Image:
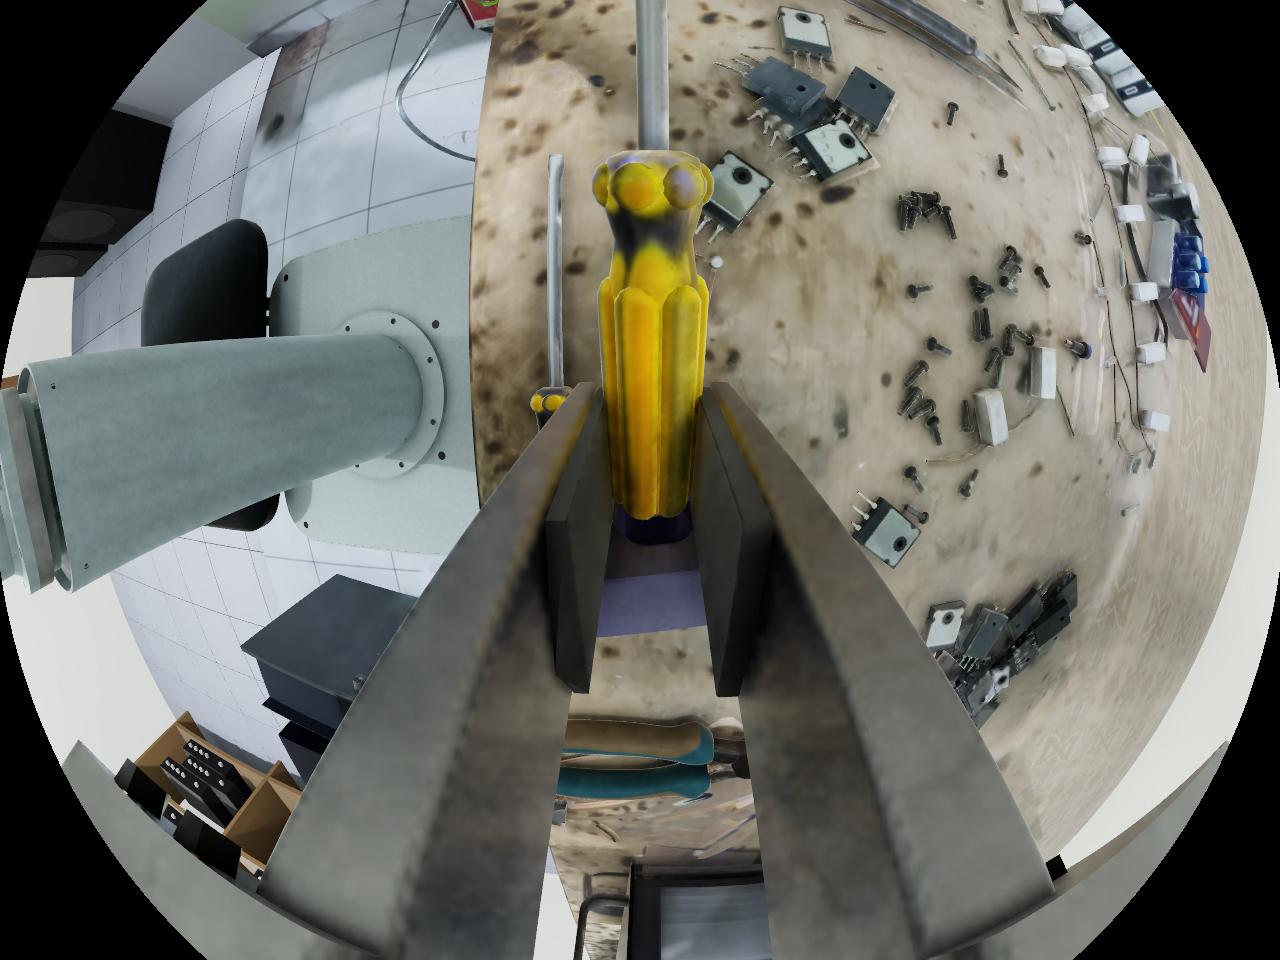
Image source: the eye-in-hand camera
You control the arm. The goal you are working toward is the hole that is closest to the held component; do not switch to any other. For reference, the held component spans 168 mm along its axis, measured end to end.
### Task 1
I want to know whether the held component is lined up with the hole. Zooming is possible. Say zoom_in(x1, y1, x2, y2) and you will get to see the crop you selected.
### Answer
zoom_in(460, 150, 940, 630)
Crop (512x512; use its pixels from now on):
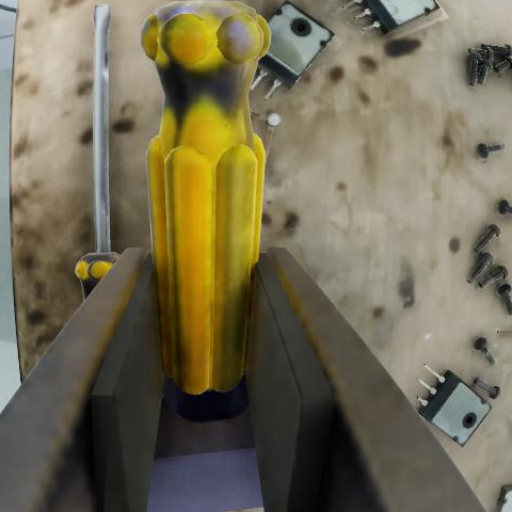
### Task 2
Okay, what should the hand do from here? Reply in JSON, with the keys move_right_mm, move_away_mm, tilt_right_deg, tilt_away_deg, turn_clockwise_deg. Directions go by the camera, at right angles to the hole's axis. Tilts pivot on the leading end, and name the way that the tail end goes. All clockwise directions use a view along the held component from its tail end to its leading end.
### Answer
{"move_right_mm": 0.7, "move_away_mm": -1.7, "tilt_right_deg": -1, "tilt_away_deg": 5, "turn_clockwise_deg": 0}
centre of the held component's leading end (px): (204, 371)
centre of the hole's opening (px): (208, 389)
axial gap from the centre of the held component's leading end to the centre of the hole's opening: 4 mm
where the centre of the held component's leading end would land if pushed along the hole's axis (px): (205, 384)
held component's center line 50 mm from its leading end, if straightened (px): (201, 127)
